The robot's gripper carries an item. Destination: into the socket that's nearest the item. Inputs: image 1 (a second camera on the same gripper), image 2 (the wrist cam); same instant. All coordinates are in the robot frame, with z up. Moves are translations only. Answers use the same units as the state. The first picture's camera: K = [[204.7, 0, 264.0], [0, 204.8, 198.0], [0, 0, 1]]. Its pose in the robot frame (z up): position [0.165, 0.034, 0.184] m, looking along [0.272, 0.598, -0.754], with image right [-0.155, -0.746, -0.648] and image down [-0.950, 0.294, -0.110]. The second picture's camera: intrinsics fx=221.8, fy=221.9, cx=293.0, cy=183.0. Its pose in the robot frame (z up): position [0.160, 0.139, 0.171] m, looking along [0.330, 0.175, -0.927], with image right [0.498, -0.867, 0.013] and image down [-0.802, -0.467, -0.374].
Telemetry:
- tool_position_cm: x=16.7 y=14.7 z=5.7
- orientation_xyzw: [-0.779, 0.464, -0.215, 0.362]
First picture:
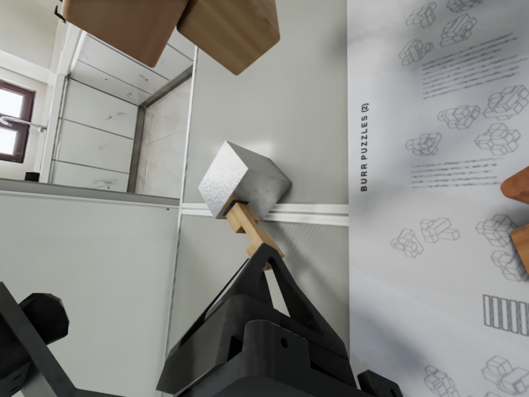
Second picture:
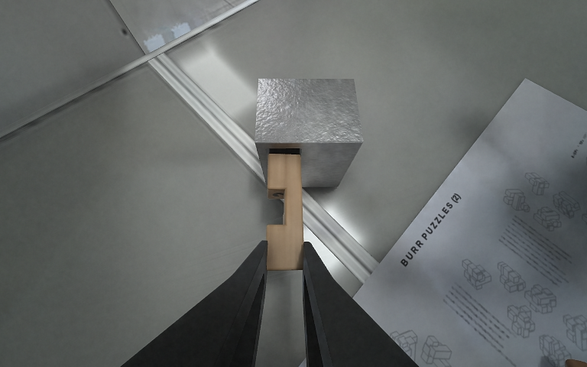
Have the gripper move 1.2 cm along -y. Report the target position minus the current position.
x=0.0 y=-1.2 z=0.0
